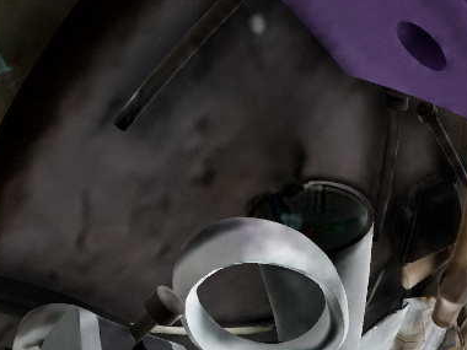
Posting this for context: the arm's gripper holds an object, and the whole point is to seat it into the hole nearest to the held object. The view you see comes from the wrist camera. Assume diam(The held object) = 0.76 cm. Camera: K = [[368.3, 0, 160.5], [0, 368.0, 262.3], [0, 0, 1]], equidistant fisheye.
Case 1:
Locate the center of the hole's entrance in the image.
x=420, y=46
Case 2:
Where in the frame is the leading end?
x=171, y=299
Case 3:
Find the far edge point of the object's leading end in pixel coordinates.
x=177, y=294
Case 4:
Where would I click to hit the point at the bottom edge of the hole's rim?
x=443, y=70
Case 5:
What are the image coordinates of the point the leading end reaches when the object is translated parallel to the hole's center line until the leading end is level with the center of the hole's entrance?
x=417, y=48
